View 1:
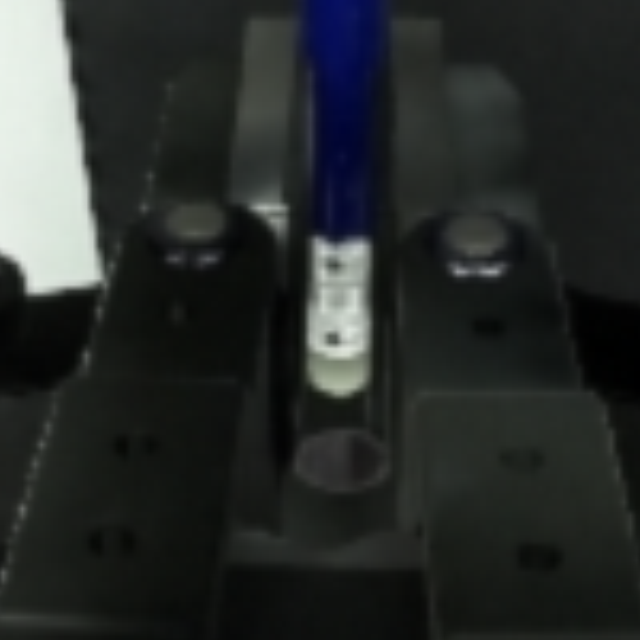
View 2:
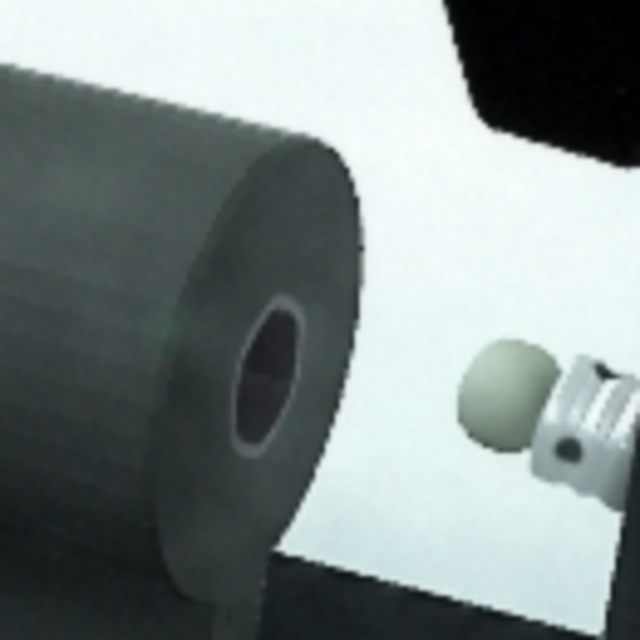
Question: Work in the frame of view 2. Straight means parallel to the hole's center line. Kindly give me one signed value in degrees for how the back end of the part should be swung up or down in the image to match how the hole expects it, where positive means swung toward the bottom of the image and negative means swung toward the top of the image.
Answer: -6°
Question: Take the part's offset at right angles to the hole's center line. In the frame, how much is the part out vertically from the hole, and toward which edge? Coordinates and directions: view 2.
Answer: 3 mm, toward the top edge
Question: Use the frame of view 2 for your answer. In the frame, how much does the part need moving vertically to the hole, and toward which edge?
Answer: 3 mm, toward the bottom edge
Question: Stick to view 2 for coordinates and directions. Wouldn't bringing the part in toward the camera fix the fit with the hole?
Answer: No
